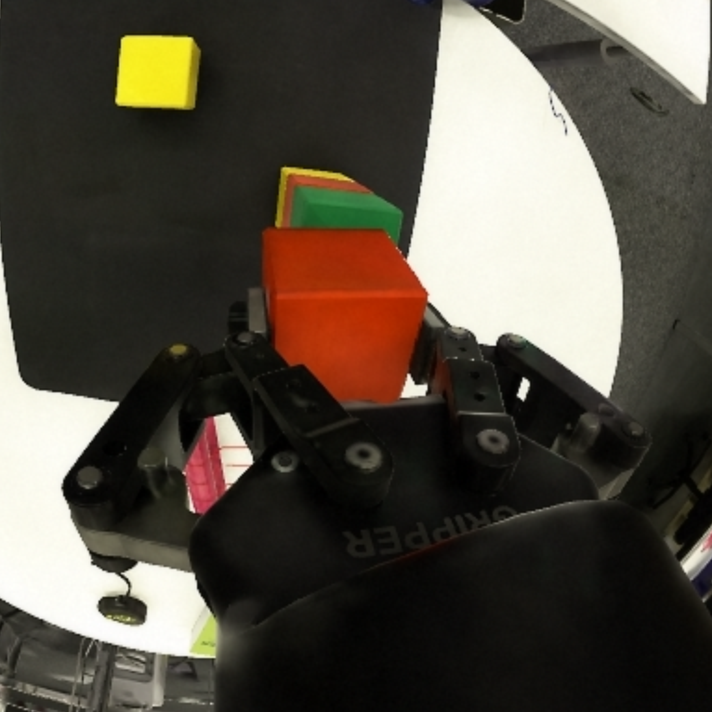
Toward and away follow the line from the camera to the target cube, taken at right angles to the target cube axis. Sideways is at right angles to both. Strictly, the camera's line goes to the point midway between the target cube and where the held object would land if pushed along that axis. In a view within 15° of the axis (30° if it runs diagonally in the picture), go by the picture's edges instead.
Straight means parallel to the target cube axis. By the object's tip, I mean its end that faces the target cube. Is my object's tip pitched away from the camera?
No.
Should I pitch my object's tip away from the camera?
Yes.
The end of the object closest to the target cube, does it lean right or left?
It leans right.
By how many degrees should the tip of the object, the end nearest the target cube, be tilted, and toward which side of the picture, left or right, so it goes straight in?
5° to the left
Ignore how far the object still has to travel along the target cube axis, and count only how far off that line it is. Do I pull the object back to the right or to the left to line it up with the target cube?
right
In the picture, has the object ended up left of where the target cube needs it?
Yes
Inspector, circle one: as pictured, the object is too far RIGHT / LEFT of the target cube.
Left
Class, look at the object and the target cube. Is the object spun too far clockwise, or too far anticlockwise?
anticlockwise
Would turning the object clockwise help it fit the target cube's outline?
Yes.
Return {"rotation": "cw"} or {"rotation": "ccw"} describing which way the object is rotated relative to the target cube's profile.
{"rotation": "ccw"}
